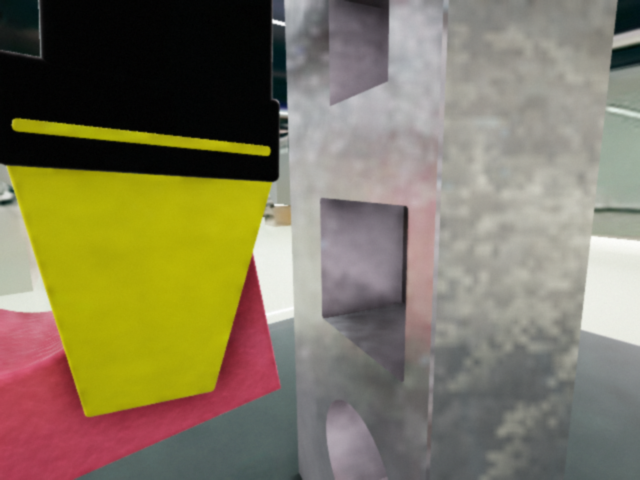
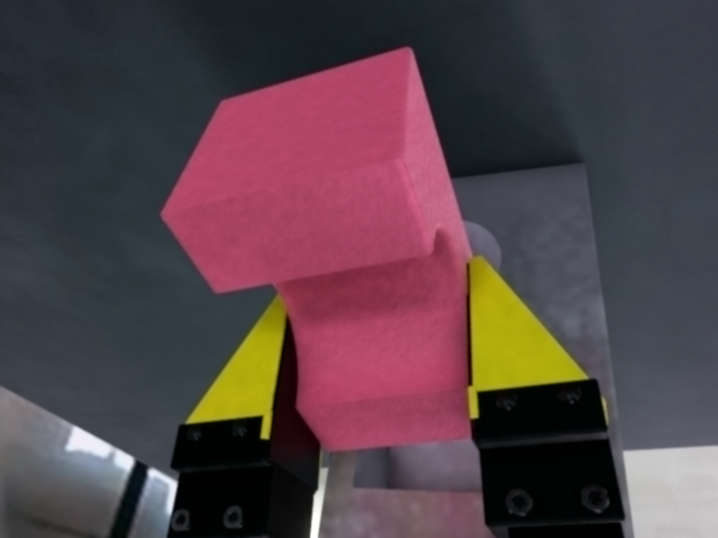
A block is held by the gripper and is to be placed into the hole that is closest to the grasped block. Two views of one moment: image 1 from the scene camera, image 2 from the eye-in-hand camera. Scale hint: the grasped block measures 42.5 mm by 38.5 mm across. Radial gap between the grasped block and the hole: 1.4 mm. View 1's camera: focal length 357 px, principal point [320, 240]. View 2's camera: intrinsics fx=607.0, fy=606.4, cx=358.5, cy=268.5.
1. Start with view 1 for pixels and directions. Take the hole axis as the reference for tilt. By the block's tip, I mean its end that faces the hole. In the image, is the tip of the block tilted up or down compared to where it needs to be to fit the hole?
up
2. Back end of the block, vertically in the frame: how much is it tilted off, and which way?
8°, down
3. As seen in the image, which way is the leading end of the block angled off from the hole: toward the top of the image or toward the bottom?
top
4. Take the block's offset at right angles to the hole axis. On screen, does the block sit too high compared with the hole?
Yes
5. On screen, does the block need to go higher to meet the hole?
No
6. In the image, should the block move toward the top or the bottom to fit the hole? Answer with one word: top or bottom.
bottom
